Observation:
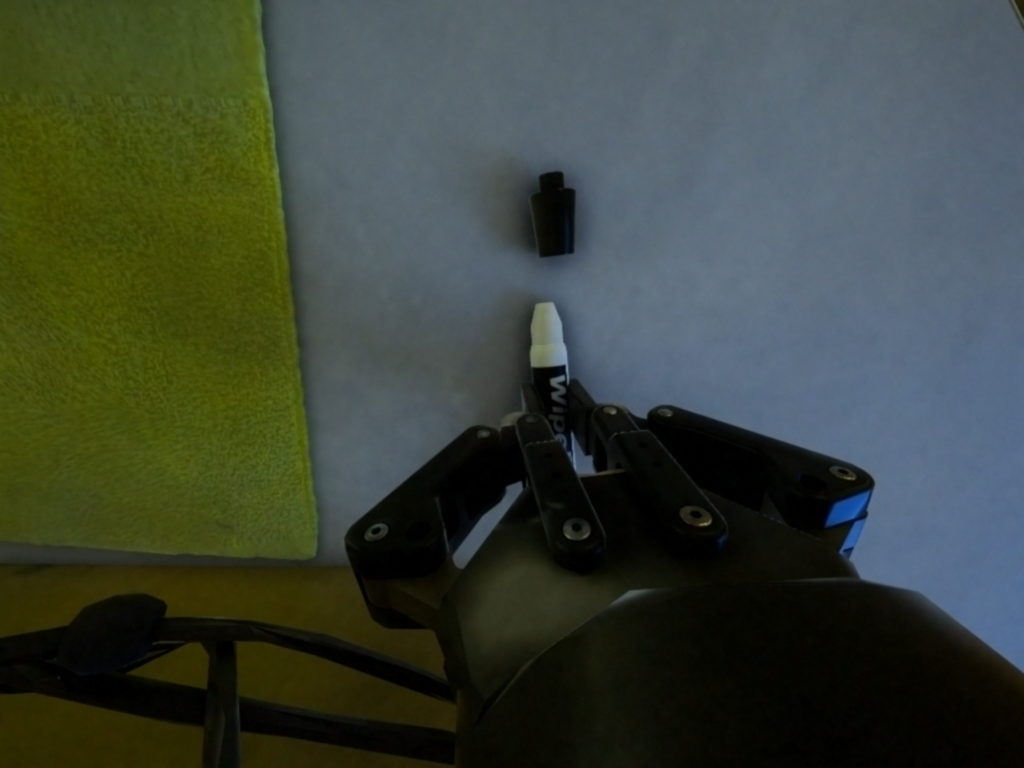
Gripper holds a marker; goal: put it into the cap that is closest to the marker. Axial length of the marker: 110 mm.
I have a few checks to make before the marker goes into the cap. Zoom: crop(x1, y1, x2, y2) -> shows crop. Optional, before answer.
crop(440, 230, 650, 440)
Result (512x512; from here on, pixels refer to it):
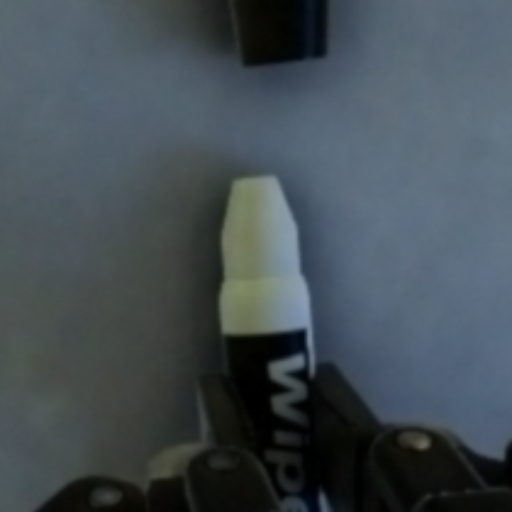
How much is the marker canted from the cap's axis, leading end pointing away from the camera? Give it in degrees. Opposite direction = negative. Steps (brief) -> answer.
Leading end at (254, 179)
50 mm back along its center line: (274, 436)
If it were straight, that would be at (275, 420)
The difference has a component of 21.4 px towards the camera
At about 2.03 px/mm, that's 21.4 / 2.03 = 10.5 mm
Its rear end leans asin(10.5 / 50) = 12° that way, so its leading end points away from the camera
Answer: 12
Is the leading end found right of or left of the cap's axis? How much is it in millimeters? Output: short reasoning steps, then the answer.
Leading end at (254, 179), cap at (284, 60)
Gap along the axis ≈ 20.3 mm
Pushed straight in, it lands at (245, 65)
Its miss has a component of 39.1 px left
Scale that way ≈ 5.66 px/mm
Offset = 39.1 / 5.66 = 6.9 mm
Answer: Left, 6.9 mm
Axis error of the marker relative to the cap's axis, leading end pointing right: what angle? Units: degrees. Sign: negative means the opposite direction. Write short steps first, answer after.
Leading end at (254, 179)
50 mm back along its center line: (274, 436)
If it were straight, that would be at (275, 420)
The difference has a component of 1.2 px left
At about 4.93 px/mm, that's 1.2 / 4.93 = 0.2 mm
Its rear end leans asin(0.2 / 50) = 0° that way
Answer: 0
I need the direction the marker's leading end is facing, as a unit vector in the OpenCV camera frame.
[-0.09, -0.99, -0.14]
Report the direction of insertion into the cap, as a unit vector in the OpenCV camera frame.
[-0.12, -0.93, -0.34]
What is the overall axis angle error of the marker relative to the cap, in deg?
12°
